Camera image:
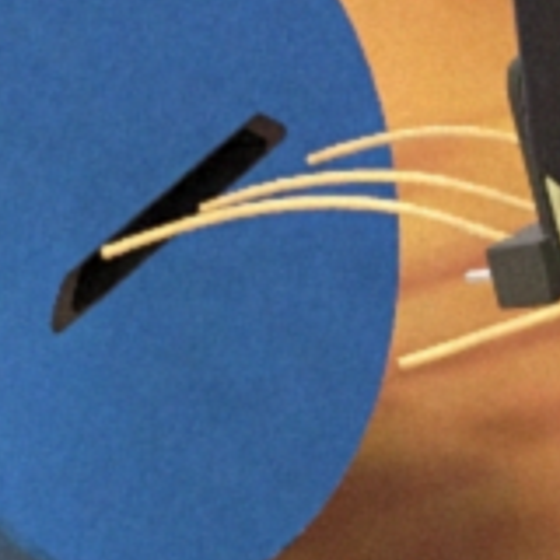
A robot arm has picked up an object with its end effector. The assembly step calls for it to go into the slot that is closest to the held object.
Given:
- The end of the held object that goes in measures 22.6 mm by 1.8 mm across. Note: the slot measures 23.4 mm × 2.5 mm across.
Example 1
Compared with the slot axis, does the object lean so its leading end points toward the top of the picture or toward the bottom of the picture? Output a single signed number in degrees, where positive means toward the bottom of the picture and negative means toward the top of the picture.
1
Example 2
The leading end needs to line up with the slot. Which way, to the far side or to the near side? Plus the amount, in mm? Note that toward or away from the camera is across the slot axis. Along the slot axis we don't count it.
0.1 mm to the near side
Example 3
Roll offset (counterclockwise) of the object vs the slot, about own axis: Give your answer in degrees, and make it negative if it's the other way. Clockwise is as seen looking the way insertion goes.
-13
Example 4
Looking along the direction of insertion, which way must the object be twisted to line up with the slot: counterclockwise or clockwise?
counterclockwise
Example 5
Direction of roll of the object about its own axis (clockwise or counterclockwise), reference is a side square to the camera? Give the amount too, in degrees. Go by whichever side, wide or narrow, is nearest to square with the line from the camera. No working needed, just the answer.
11° counterclockwise
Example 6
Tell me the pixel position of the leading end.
(211, 203)
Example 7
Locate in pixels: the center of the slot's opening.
(170, 212)
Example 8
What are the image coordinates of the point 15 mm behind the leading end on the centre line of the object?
(389, 177)
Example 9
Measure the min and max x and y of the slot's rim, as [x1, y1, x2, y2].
[70, 129, 266, 305]
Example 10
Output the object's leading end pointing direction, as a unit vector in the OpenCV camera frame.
[-0.78, 0.10, 0.62]
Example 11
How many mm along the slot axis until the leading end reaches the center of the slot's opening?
3.6 mm
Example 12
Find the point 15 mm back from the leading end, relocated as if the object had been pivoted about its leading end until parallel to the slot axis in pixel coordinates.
(390, 183)
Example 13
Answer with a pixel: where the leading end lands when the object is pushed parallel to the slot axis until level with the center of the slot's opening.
(170, 207)
